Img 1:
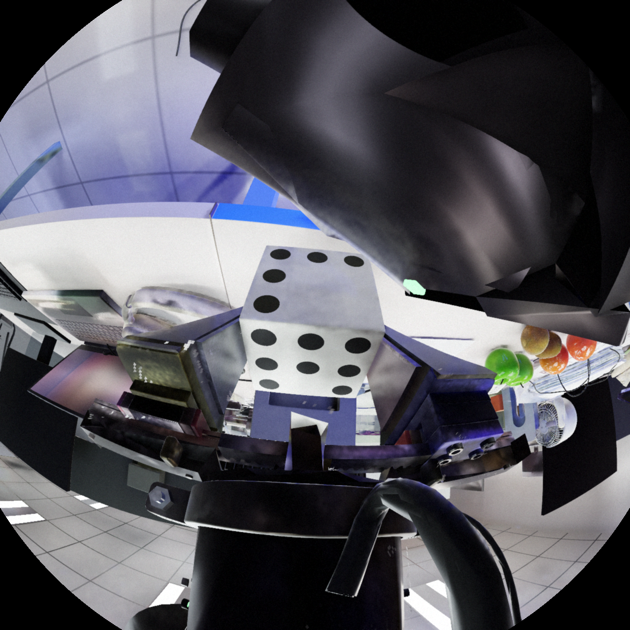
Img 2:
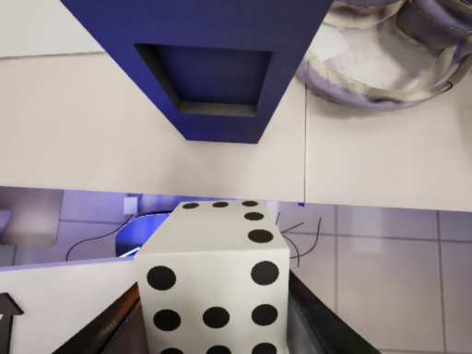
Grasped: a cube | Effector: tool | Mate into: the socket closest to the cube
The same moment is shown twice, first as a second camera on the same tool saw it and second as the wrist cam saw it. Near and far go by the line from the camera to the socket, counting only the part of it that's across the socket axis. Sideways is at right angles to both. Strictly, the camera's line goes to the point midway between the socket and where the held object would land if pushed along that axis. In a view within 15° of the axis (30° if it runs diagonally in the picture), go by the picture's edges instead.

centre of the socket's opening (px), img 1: (306, 374)
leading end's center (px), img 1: (307, 354)
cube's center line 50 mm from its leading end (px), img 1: (314, 292)
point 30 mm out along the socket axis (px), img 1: (311, 364)
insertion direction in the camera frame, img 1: [-0.15, 0.48, 0.87]
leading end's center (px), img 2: (218, 217)
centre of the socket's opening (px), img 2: (213, 91)
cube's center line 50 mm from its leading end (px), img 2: (222, 295)
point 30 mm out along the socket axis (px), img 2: (210, 138)
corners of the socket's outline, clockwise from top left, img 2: (131, 42), (277, 51), (256, 117), (179, 113)
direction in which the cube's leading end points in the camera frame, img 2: [-0.03, -0.98, -0.19]
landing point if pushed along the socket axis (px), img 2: (225, 83)
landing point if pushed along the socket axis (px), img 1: (297, 382)

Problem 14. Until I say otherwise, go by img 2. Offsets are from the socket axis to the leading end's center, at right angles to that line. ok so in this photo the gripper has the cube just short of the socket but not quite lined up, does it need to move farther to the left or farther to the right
farther to the left

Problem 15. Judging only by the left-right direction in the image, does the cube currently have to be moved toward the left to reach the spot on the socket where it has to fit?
Yes

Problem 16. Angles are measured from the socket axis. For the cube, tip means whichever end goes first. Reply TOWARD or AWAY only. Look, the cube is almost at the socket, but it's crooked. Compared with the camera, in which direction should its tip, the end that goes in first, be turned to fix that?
AWAY

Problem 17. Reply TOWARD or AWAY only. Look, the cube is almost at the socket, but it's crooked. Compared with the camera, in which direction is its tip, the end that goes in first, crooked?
TOWARD

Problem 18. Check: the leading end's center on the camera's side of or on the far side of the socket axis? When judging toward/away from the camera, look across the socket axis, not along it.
camera's side

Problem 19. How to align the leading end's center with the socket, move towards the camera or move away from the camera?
away

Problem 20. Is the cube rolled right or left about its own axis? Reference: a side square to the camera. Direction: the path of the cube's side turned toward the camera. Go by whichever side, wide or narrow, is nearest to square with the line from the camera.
left
